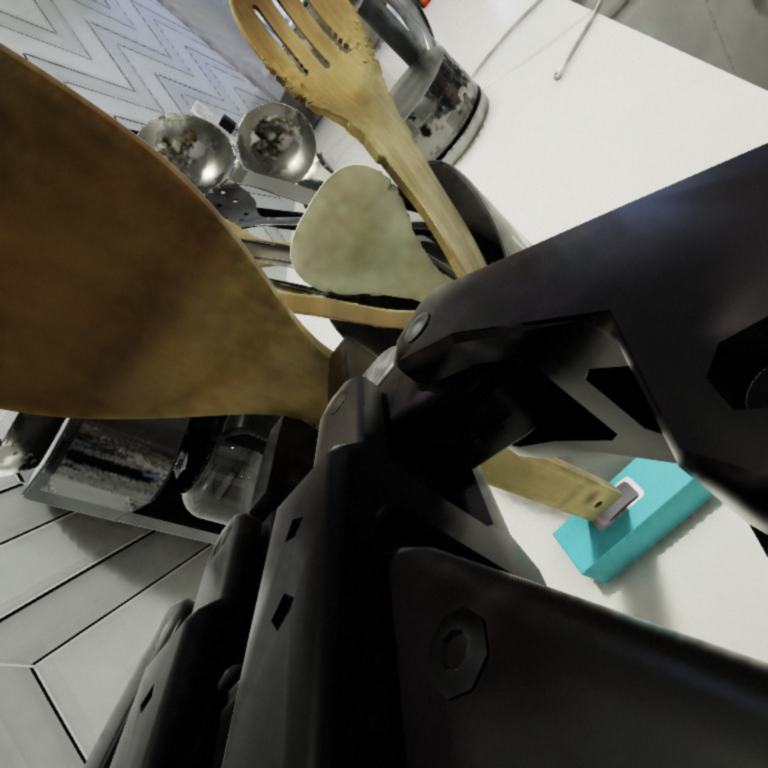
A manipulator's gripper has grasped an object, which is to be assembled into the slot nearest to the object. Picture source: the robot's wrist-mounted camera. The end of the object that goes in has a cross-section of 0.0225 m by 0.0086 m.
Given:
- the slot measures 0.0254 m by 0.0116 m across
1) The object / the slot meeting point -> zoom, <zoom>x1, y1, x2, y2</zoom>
<zoom>510, 400, 680, 570</zoom>
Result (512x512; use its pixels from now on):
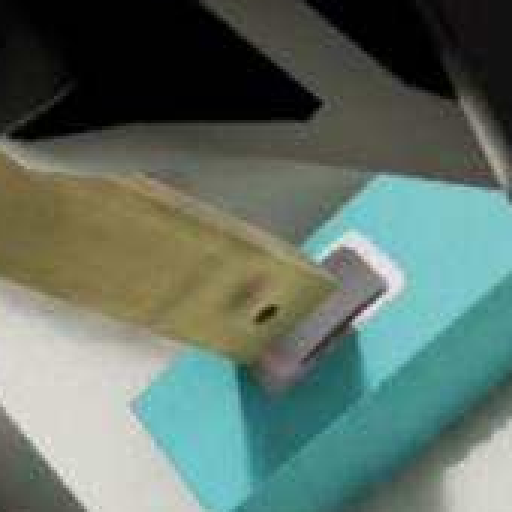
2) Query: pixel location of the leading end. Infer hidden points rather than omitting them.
[281, 310]
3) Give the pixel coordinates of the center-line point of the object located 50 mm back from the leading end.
[152, 254]
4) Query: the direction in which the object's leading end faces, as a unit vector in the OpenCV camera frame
[0.71, 0.34, 0.62]
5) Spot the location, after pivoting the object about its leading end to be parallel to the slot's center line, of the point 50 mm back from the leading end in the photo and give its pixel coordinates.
[132, 226]
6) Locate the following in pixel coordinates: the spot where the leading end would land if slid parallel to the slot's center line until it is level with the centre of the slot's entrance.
[285, 312]
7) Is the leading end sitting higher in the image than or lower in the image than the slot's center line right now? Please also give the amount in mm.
lower, 2.6 mm
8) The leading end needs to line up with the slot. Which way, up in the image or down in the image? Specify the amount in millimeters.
up, 2.6 mm
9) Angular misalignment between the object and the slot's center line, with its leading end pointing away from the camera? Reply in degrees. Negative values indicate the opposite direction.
6
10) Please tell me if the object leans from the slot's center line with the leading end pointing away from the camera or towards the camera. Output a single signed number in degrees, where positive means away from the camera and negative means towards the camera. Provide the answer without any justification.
6
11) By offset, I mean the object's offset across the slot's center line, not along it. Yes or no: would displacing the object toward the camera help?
Yes
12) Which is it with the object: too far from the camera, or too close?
Too far from the camera, 3.9 mm.
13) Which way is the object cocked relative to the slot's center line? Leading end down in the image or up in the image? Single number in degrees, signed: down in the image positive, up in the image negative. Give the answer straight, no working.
-3
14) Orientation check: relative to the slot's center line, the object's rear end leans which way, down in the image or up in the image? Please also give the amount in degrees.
down, 3°
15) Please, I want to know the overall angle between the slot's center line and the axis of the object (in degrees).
7°
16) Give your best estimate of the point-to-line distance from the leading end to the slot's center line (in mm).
4.7 mm
